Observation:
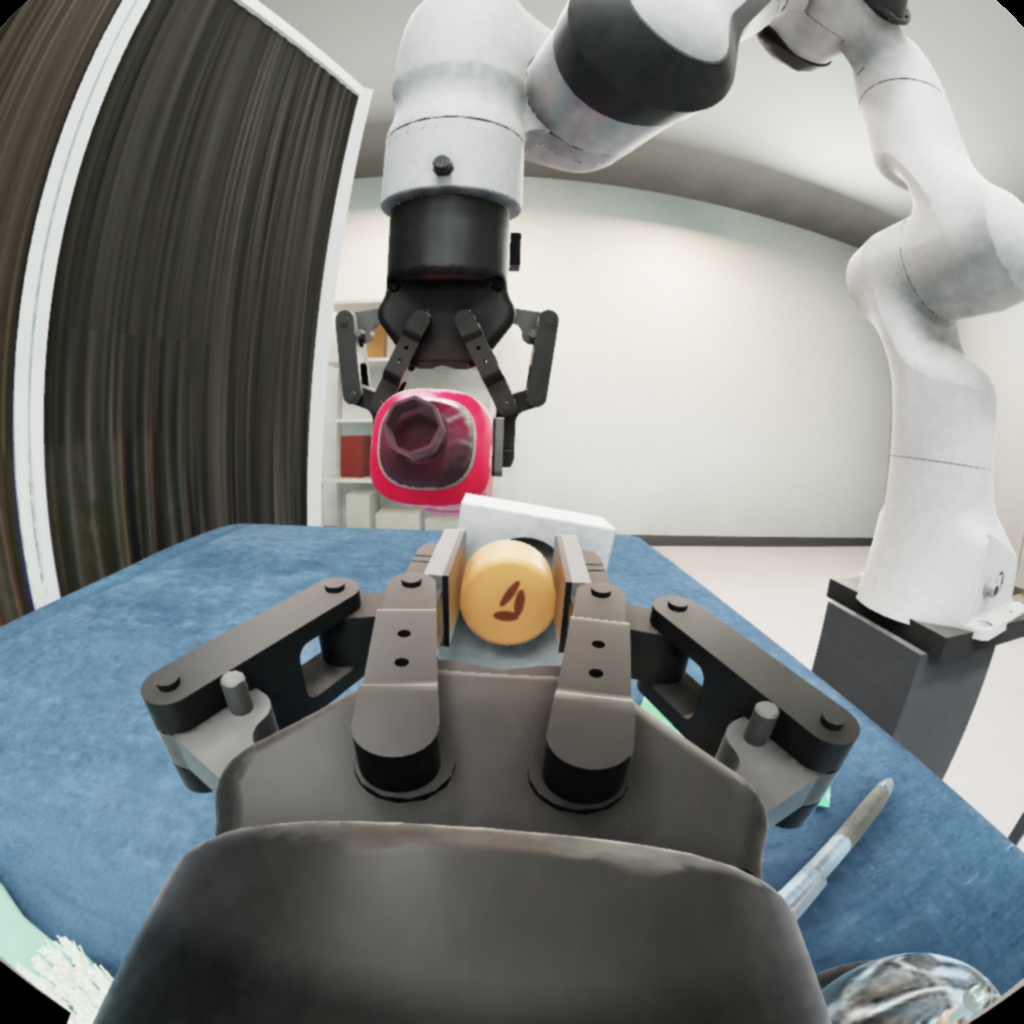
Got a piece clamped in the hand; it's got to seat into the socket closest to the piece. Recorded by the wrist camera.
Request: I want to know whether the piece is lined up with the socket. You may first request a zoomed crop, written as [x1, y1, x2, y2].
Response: [390, 440, 620, 670]
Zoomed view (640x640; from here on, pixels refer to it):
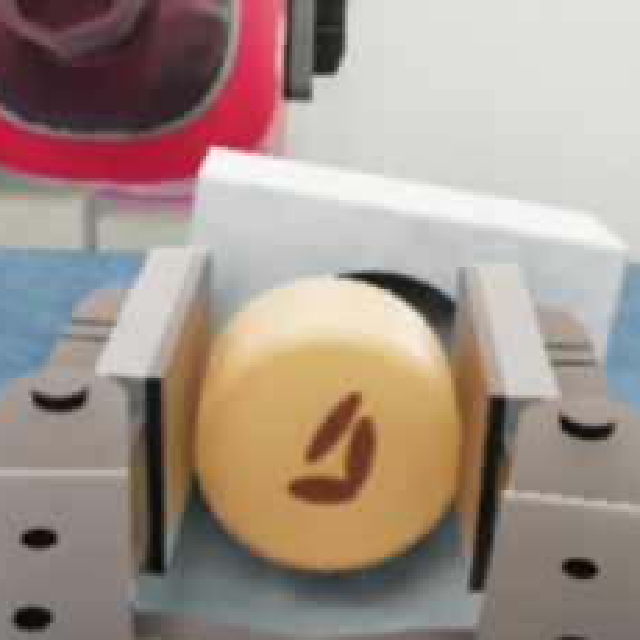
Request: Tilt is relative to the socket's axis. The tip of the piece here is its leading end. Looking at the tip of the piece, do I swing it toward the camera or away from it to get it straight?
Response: Away
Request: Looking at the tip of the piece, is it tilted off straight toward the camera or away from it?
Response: Toward
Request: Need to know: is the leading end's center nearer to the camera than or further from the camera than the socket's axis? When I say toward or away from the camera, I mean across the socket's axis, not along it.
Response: Nearer
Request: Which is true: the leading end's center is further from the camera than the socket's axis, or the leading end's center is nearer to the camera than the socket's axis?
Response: Nearer
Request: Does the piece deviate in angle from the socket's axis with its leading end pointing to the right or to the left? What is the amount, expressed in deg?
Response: Right, 1 deg
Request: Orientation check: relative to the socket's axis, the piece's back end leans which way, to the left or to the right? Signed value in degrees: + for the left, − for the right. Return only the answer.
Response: 1
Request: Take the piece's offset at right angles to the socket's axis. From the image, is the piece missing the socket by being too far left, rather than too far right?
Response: Yes
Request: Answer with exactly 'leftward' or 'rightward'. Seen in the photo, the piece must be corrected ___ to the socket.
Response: rightward
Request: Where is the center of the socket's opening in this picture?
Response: [370, 393]
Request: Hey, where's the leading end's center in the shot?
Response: [327, 394]
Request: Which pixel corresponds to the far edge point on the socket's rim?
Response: [381, 508]
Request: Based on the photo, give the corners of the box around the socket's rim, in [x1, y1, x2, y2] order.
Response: [245, 271, 495, 508]
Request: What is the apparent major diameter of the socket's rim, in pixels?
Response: 250 px
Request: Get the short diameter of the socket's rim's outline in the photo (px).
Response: 236 px
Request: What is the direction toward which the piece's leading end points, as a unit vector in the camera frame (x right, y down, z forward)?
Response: [-0.02, -0.26, 0.97]
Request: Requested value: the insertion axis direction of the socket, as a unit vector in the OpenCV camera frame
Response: [-0.02, -0.17, 0.99]
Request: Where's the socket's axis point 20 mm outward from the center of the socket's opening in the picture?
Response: [378, 448]
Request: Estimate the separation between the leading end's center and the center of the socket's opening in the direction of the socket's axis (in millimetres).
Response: 6.4 mm
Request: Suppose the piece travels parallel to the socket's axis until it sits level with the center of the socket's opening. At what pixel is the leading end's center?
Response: [326, 379]
